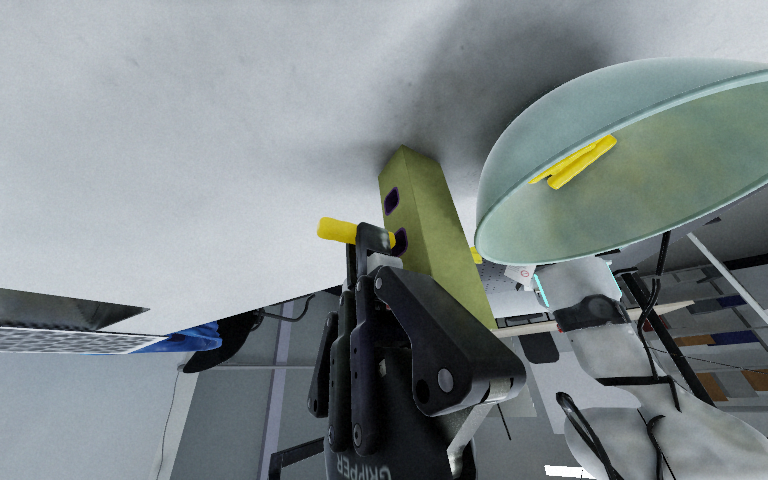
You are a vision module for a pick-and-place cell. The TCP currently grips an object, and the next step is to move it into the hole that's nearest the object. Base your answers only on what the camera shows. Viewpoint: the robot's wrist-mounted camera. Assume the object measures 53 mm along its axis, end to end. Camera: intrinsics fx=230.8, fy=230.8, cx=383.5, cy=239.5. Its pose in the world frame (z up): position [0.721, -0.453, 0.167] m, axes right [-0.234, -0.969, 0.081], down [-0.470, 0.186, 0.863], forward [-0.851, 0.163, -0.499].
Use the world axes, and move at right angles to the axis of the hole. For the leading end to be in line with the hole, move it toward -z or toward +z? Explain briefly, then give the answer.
Move toward the bottom of the picture ≈ -0.1 mm, along [-0.40, 0.41, 0.82]
Move away from the viewer ≈ 2.8 mm, along [-0.57, 0.59, -0.57]
z: -0.1 × 0.82 + 2.8 × -0.57 = -1.7 mm
Answer: -z

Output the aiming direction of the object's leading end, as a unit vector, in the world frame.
[-0.71, -0.70, -0.02]

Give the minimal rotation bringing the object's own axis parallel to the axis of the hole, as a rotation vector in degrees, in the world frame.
[-1, 1, 0]

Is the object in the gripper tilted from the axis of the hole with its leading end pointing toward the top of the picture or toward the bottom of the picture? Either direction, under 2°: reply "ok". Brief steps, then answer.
Leading end at (392, 242)
50 mm back along its center line: (322, 227)
If it were straight, that would be at (323, 225)
The difference has a component of 1.7 px toward the bottom of the picture
At about 1.68 px/mm, that's 1.7 / 1.68 = 1.0 mm
Its back end leans asin(1.0 / 50) = 1° that way, so its leading end points toward the top of the picture
Answer: ok

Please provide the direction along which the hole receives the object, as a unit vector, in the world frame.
[-0.72, -0.70, 0.00]
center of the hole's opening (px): (398, 243)
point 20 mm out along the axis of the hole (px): (374, 237)
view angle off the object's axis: 58°
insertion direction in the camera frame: [0.84, 0.21, 0.49]
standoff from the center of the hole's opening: 6.9 mm
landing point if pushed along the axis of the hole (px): (400, 244)
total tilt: 1°
